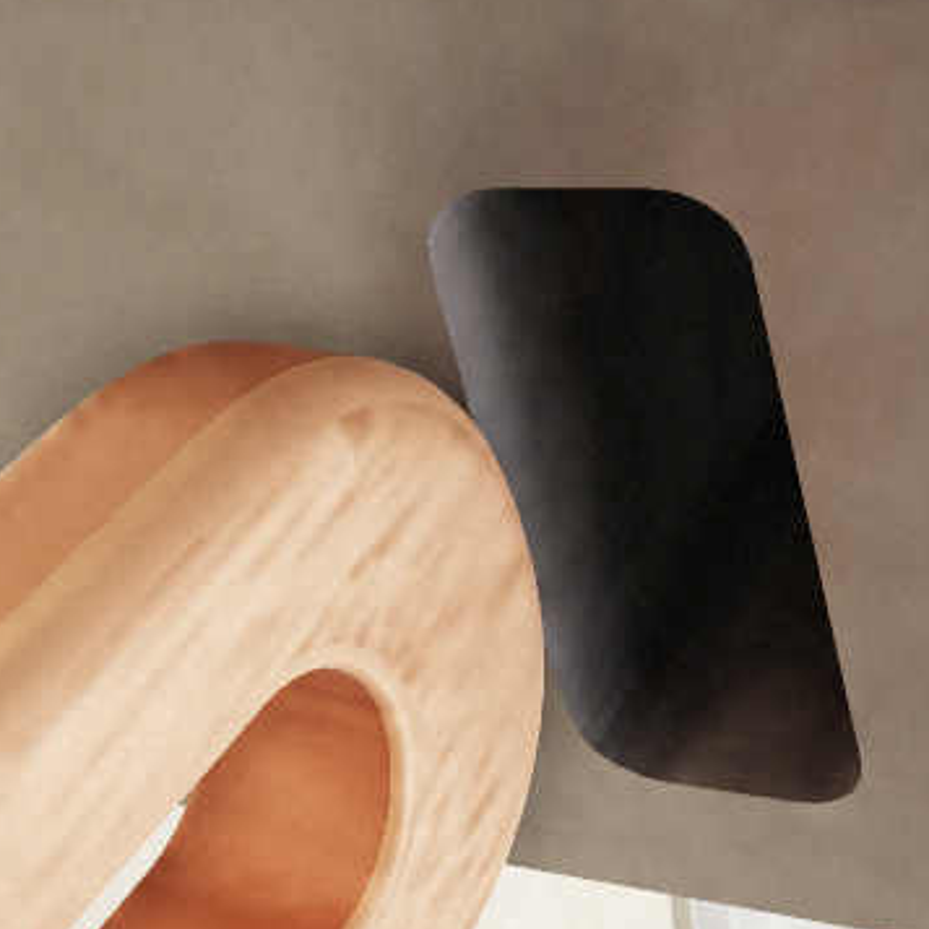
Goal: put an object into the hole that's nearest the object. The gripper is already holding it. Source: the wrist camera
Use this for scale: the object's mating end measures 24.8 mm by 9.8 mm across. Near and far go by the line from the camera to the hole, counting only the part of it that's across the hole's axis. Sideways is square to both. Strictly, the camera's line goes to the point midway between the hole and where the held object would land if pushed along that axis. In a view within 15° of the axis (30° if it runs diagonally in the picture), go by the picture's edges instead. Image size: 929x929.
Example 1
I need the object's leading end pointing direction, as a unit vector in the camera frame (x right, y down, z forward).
[0.52, -0.57, 0.64]
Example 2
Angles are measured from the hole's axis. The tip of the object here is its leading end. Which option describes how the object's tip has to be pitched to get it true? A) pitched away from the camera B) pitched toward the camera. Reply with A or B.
A
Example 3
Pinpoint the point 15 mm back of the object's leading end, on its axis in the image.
(200, 776)
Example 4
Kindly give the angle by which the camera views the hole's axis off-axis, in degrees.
46°
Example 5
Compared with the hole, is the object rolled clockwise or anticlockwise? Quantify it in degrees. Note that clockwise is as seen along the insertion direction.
clockwise, 1°
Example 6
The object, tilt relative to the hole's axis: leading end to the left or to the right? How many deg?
right, 4°
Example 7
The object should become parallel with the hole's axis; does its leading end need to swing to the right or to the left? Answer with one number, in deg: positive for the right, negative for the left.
-4
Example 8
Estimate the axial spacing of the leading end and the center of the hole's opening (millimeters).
2.1 mm
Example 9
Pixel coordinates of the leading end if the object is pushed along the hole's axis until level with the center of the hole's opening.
(469, 466)
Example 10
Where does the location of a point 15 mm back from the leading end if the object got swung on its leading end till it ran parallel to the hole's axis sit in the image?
(235, 783)
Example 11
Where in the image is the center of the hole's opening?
(648, 516)
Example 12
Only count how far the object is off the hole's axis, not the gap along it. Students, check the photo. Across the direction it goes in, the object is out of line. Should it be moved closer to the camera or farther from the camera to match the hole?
Closer
